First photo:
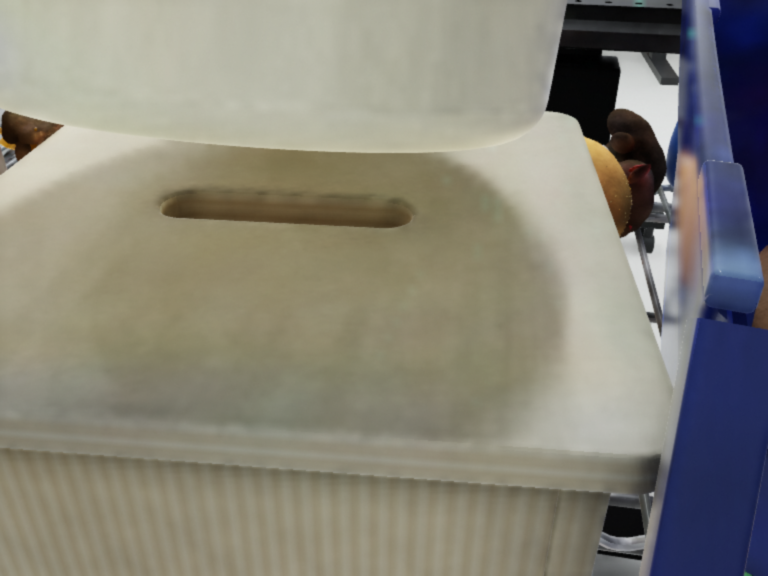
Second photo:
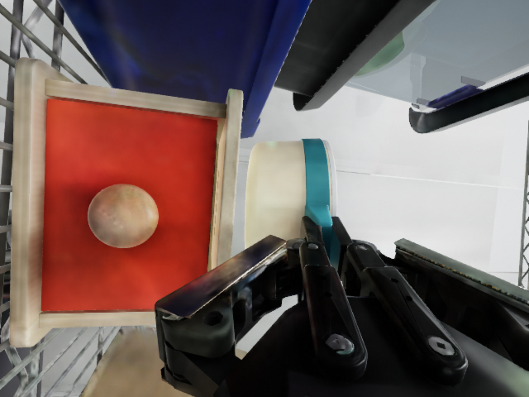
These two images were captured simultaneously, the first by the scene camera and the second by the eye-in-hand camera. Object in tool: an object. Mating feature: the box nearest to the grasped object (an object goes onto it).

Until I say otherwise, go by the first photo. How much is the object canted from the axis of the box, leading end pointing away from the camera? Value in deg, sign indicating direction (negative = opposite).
-13

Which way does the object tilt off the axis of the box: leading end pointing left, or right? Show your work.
Leading end at [265, 113]
20 mm back along its center line: [269, 17]
If it were straight, that would be at [258, 19]
The difference has a component of 11.0 px right
At about 4.84 px/mm, that's 11.0 / 4.84 = 2.3 mm
Its tail end leans asin(2.3 / 20) = 7° that way, so its leading end points left
Answer: left

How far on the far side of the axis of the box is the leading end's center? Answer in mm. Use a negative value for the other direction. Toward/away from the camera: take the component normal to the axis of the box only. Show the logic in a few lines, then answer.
The first photo: leading end at [265, 113], box at [286, 206]
The second photo: leading end at [251, 211], box at [226, 205]
Let g be the gap along the axis, d the offset away from the first photo's camera, and s the offset to the right in the first photo
s ≈ -3.1 mm
In the first photo it looks 20.4 mm out along the axis: 0.9 g + 0.43 d = 20.4
In the second photo it looks 21.9 mm out along the axis: 1.0 g + 0.06 d + 0.02 s = 21.9
Solving: g = 21.9 mm, d = 1.7 mm
Answer: 1.7
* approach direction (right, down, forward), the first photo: [-0.01, 0.85, 0.53]
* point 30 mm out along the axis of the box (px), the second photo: [260, 207]
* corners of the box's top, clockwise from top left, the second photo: [244, 85], [224, 346], [217, 263], [227, 130]
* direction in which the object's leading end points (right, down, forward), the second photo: [-1.00, -0.03, 0.04]
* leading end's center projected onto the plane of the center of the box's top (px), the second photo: [226, 209]
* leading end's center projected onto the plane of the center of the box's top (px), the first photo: [273, 204]
